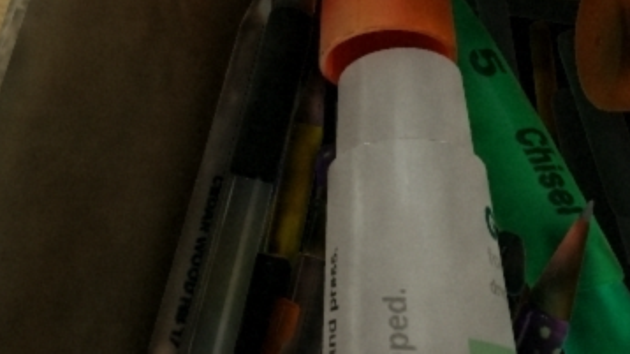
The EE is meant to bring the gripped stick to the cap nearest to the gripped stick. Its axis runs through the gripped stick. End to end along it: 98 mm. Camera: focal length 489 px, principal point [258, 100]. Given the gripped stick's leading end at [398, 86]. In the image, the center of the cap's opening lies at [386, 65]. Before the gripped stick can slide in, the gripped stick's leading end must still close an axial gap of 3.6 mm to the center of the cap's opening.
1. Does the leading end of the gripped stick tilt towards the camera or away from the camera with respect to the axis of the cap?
Away

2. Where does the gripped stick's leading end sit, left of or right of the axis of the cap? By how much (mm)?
Right, 2.1 mm

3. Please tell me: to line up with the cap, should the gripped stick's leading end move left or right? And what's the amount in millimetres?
Left, 2.1 mm

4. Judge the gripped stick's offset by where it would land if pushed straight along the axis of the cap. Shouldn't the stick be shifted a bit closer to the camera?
Yes

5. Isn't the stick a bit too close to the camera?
No
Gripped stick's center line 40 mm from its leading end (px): [411, 299]
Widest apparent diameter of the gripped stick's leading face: 124 px
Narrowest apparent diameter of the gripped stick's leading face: 69 px
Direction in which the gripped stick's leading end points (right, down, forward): [0.10, -0.83, 0.55]
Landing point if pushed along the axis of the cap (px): [397, 70]
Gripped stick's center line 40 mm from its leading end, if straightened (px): [408, 304]
